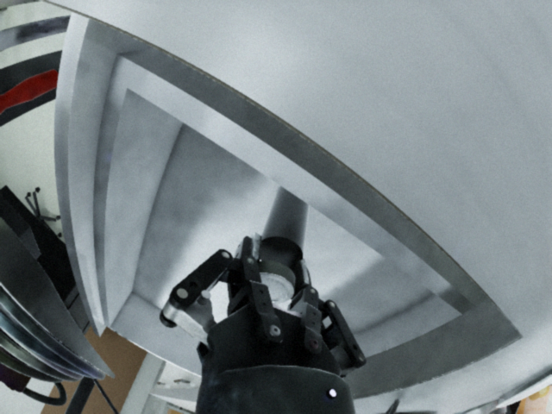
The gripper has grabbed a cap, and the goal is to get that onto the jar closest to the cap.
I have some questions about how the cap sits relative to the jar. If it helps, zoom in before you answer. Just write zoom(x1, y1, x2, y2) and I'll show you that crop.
zoom(210, 210, 320, 320)
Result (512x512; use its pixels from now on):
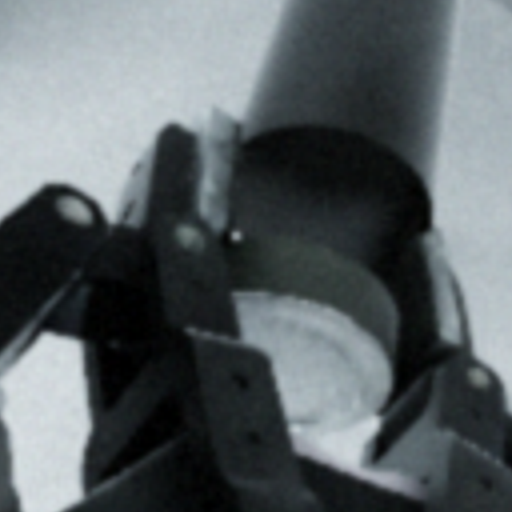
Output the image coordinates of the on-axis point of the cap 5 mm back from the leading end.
(276, 337)
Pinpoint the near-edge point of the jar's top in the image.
(344, 129)
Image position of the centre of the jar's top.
(324, 206)
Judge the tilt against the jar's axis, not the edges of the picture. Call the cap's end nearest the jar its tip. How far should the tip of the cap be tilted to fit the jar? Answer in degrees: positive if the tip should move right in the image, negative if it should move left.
+4°
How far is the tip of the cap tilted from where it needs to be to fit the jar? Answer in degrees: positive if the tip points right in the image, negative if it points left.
-4°
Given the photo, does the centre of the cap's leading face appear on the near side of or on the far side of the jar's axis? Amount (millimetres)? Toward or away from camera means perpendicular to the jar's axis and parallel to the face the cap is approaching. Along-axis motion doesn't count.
4 mm to the far side
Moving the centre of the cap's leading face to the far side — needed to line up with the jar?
No
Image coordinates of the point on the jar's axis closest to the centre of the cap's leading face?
(300, 305)
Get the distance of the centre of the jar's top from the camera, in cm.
20.9 cm
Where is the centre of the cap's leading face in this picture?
(280, 314)
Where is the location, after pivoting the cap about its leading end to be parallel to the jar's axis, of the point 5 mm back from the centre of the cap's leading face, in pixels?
(274, 336)
